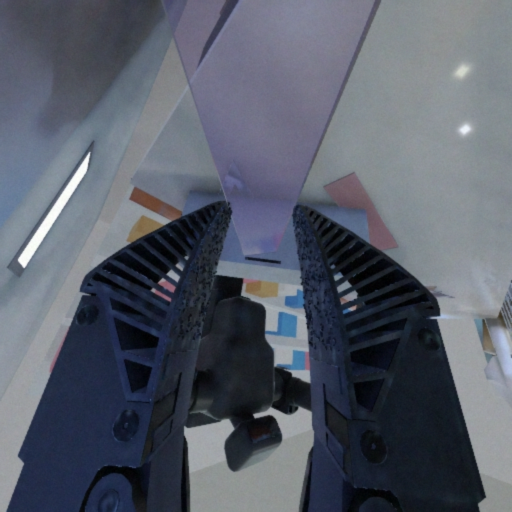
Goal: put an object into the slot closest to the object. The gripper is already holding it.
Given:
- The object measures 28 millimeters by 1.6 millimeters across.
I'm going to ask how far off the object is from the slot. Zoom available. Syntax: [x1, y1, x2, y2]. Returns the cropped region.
[170, 160, 340, 330]
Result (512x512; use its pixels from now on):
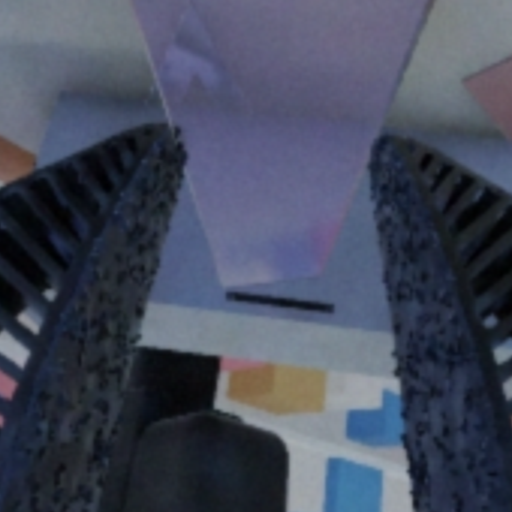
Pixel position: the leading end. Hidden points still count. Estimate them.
(271, 281)
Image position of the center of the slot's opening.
(279, 302)
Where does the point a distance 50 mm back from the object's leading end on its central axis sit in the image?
(274, 229)
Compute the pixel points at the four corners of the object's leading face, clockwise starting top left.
(223, 284), (318, 273), (318, 278), (223, 290)
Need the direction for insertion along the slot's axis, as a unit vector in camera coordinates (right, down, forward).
[0.00, 0.40, 0.92]
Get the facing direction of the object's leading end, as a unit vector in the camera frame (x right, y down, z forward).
[0.01, 0.21, 0.98]
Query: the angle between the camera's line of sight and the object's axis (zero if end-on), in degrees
13°
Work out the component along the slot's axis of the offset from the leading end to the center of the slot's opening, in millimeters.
11 mm
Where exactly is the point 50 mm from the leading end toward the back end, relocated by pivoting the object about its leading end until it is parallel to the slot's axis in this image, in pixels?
(276, 186)
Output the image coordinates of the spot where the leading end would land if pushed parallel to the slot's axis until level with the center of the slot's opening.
(270, 296)
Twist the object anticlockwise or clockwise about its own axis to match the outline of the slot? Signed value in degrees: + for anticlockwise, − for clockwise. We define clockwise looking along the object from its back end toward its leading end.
-15
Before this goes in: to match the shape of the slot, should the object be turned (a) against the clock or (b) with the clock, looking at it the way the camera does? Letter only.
b
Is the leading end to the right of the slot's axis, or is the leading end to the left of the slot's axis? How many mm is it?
Left, 3 mm
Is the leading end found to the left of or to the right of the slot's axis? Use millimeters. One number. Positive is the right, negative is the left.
-3
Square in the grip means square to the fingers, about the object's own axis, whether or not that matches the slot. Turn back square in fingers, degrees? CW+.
+11°
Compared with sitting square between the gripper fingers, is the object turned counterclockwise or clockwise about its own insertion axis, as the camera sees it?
Counterclockwise
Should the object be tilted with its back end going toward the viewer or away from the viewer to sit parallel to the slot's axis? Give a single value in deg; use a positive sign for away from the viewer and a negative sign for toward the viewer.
11
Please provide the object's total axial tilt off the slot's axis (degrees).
11°
